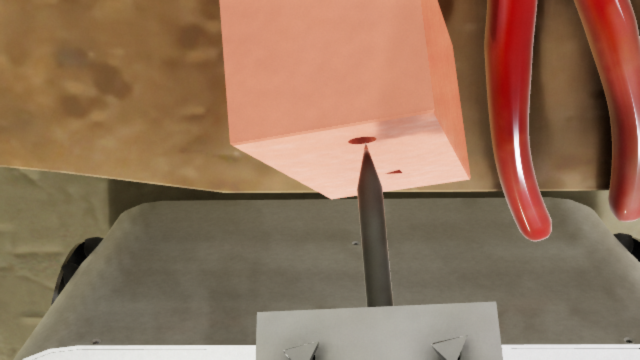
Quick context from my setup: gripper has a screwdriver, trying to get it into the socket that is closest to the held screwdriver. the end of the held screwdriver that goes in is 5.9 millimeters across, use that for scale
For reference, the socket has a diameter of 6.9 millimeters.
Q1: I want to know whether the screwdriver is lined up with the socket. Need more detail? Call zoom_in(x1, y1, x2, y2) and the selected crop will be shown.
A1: zoom_in(270, 110, 430, 270)
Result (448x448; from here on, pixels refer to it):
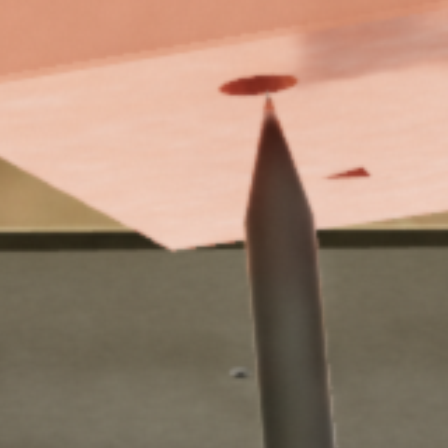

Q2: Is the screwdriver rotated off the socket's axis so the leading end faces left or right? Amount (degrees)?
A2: right, 1 deg

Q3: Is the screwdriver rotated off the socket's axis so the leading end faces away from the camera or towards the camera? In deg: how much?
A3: away, 9 deg

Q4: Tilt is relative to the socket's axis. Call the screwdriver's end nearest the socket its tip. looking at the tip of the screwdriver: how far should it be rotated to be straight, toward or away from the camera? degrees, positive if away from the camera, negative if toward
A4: -9°

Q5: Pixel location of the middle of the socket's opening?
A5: [258, 85]

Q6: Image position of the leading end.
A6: [267, 89]

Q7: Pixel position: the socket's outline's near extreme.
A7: [257, 75]

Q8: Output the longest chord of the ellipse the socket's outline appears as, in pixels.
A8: 79 px

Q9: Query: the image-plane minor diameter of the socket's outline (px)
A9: 19 px

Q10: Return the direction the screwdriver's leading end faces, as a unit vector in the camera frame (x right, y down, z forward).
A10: [-0.07, -0.93, 0.35]

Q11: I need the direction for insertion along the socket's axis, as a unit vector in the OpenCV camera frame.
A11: [-0.09, -0.98, 0.20]

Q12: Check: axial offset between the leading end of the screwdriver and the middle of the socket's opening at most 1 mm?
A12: yes

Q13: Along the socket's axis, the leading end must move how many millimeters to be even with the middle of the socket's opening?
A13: 0 mm

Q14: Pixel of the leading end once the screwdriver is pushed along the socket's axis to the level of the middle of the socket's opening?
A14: [267, 85]
